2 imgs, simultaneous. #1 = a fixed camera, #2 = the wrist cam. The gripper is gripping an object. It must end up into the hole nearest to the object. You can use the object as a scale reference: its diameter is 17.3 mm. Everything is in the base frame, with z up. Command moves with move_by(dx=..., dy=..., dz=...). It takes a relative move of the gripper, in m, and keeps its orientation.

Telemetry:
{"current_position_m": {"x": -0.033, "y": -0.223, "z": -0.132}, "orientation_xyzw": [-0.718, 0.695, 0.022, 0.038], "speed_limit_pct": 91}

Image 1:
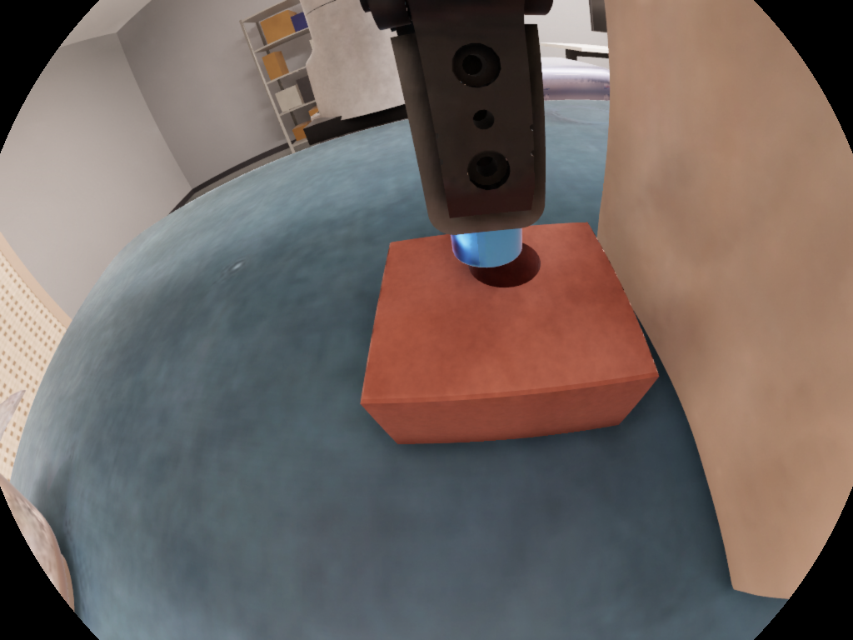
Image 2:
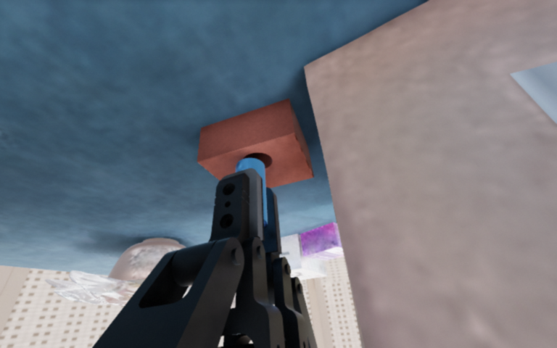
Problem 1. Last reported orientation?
[-0.718, 0.695, 0.022, 0.038]

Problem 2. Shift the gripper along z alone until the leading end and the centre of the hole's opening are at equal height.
move_by(dx=0.000, dy=0.000, dz=-0.004)
